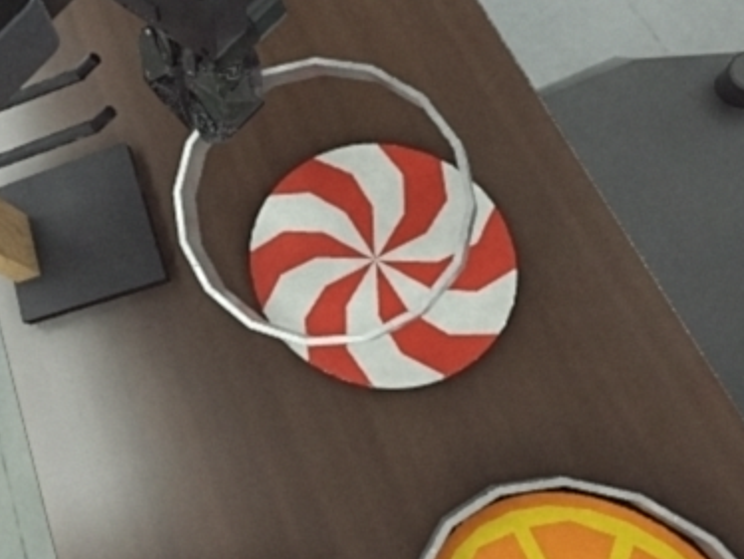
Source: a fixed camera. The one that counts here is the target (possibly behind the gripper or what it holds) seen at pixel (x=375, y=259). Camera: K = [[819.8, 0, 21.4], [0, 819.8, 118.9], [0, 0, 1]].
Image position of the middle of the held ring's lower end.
[321, 202]
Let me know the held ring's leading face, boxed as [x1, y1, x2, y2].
[191, 71, 473, 342]
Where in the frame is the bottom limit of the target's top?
[395, 387]
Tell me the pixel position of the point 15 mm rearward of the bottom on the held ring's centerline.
[314, 199]
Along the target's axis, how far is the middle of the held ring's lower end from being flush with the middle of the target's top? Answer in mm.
Hard to tell from nearly end-on: probably 9 to 59 mm. A look from the side would settle it.
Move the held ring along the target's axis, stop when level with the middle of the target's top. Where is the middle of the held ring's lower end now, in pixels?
[325, 220]
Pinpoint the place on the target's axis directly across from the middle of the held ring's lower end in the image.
[374, 244]
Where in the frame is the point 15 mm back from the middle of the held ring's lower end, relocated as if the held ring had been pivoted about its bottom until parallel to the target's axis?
[319, 195]
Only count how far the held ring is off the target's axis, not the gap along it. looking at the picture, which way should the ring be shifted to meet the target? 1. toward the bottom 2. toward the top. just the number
1
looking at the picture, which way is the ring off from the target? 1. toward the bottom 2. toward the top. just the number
2
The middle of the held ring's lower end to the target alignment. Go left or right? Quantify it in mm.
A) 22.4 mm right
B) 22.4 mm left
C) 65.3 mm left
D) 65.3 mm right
A
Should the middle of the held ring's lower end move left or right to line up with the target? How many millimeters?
22.4 mm right
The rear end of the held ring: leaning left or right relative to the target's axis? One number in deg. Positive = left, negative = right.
+10
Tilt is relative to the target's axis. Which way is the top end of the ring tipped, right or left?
It's tipped left.
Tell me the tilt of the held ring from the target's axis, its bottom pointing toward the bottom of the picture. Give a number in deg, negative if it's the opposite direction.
-7
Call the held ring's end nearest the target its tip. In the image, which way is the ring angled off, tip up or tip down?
Tip up
